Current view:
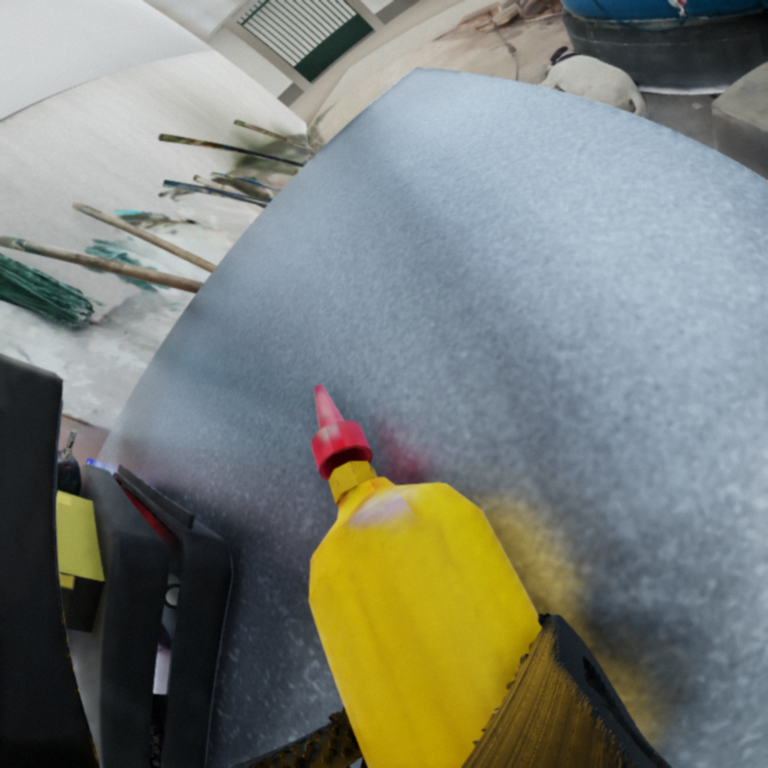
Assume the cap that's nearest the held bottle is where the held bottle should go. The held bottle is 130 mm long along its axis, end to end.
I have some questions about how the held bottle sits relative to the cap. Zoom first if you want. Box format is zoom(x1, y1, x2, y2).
zoom(240, 440, 440, 640)
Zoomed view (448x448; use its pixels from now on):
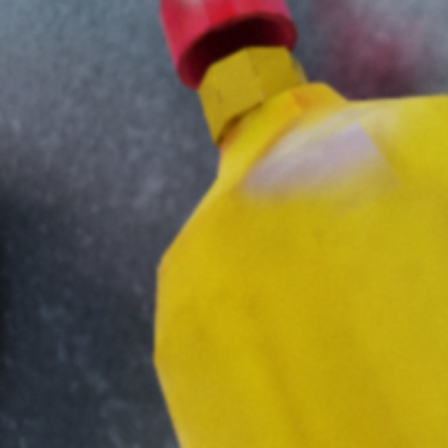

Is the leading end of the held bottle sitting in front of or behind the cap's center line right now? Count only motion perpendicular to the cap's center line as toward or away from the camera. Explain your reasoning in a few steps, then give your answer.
Leading end at (249, 77), cap at (237, 53)
Gap along the axis ≈ 5.9 mm
Pushed straight in, it lands at (237, 45)
Its miss has a component of 7.2 px toward the viewer
Scale that way ≈ 3.62 px/mm
Offset = 7.2 / 3.62 = 2.0 mm
So: in front

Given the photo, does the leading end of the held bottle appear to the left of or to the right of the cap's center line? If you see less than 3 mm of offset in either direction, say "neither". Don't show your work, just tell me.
neither

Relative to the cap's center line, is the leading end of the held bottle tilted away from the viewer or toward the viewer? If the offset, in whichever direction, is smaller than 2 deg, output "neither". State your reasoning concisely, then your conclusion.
If it were straight, the held bottle would be seen about 59° from end-on
It's seen about 58° from end-on
Its tail end leans 59 - 58 = 1° toward the viewer, so its leading end points away from the viewer
So: neither
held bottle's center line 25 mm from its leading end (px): (304, 229)
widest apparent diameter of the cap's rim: 111 px
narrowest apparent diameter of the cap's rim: 60 px
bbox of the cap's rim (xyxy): [183, 17, 290, 85]
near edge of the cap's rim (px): (226, 23)
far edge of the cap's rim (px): (247, 80)
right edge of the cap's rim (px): (290, 34)
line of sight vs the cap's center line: 58 deg
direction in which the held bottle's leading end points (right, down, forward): [-0.33, -0.66, 0.68]
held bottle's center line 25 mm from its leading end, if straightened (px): (307, 230)
